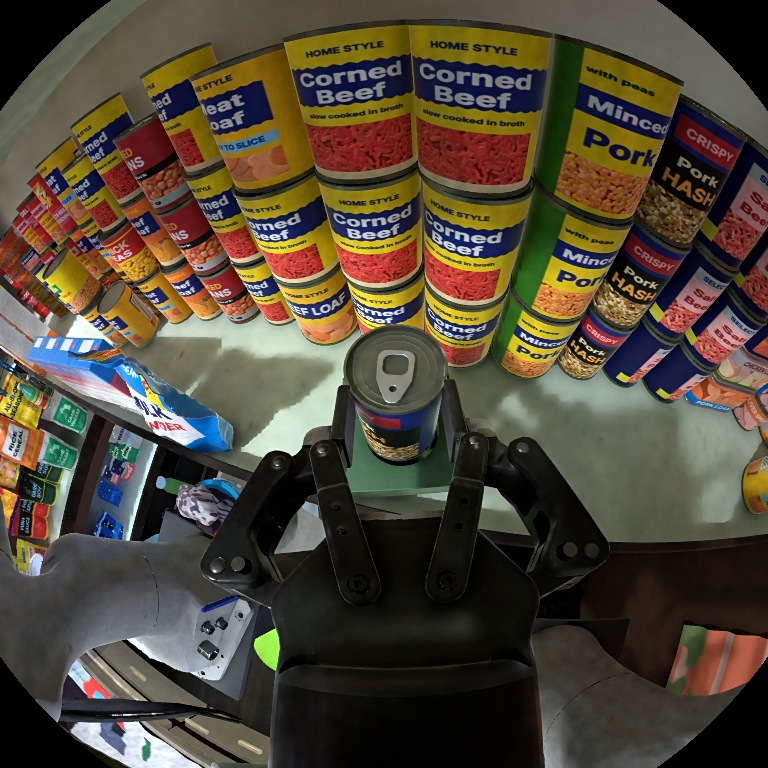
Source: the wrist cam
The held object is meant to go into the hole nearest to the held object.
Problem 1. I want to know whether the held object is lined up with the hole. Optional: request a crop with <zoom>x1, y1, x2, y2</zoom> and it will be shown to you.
<zoom>310, 330, 470, 490</zoom>
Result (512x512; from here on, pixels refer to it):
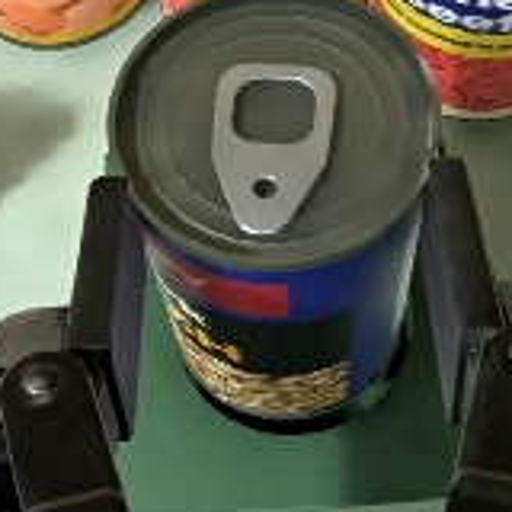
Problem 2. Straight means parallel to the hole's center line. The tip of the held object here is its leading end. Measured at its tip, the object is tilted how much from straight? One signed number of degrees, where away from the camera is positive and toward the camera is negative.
-3°
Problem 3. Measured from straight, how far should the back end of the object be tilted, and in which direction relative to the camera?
3°, toward the camera
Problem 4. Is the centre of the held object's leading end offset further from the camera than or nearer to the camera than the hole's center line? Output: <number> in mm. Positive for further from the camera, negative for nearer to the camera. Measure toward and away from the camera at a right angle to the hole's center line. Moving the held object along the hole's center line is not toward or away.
0.3
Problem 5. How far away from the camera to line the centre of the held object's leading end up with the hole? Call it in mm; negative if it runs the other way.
-0.3
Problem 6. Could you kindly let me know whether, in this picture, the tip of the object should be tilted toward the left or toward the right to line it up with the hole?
The tip should be tilted toward the right.
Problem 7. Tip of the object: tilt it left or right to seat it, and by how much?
Right by 4°
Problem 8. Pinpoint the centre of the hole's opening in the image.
x=292, y=318
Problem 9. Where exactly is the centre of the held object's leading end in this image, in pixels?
x=287, y=307
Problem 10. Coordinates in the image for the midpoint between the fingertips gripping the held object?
x=280, y=200
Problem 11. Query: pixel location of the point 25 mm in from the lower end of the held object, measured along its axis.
x=284, y=262
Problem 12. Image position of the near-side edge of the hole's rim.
x=319, y=432
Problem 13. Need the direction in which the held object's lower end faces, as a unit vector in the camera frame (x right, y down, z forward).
[0.07, 0.49, 0.87]
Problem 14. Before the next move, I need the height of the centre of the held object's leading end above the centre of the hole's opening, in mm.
7.3
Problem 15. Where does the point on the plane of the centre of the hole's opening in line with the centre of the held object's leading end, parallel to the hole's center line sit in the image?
x=290, y=317
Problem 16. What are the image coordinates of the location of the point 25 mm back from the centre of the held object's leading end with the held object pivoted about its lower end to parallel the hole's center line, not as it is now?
x=278, y=269
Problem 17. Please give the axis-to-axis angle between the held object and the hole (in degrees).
5
